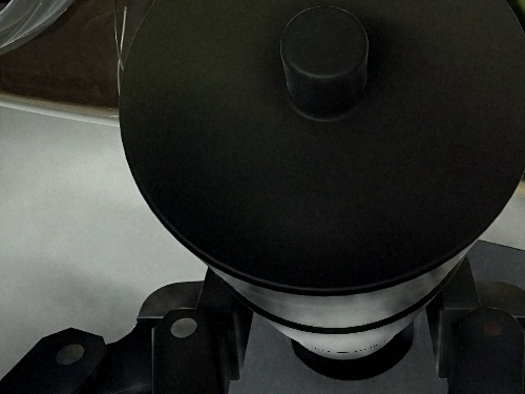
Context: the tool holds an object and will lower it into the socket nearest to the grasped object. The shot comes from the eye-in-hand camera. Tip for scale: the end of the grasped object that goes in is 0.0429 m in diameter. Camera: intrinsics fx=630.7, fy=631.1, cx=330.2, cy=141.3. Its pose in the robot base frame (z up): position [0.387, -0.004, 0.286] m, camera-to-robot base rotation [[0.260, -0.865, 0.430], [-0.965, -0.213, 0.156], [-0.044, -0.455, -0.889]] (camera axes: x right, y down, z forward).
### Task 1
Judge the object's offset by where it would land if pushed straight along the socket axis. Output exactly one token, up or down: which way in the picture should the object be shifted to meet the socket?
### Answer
down

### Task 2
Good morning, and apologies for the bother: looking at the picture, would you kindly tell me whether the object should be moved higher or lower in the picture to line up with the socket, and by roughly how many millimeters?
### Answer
Lower, by 4 mm

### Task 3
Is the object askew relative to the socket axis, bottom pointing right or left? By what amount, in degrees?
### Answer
1° left

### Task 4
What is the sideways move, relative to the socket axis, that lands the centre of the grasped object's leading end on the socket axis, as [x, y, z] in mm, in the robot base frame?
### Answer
[-3.5, -3.1, 0.0]

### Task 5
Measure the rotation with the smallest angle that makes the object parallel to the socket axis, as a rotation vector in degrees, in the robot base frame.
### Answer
[-2, 5, 0]

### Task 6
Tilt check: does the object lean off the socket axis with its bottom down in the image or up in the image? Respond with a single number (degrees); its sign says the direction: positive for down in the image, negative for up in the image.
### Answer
-6

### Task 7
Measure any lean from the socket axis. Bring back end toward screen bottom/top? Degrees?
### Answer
Toward screen top, 6°

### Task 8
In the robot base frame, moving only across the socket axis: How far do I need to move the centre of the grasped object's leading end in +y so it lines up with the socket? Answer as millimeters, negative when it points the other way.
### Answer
-3

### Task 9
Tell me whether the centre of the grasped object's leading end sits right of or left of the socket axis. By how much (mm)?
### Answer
2 mm left

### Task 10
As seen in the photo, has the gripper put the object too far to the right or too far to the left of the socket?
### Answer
It has put it too far to the left.

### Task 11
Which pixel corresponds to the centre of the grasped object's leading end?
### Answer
[343, 289]

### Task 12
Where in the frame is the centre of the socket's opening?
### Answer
[350, 305]

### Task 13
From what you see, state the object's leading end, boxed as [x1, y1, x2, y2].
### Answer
[277, 224, 409, 359]

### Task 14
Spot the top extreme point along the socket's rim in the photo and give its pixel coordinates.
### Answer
[349, 236]

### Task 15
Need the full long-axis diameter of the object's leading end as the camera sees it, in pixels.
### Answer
135

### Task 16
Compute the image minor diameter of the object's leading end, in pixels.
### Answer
132

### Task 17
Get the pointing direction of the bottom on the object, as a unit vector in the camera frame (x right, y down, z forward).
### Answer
[0.03, 0.36, 0.93]

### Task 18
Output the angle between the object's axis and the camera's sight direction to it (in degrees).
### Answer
8

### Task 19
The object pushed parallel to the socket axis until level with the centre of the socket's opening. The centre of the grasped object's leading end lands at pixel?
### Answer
[343, 292]

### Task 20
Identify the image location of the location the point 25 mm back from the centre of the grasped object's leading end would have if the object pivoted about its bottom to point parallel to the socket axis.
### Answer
[341, 268]
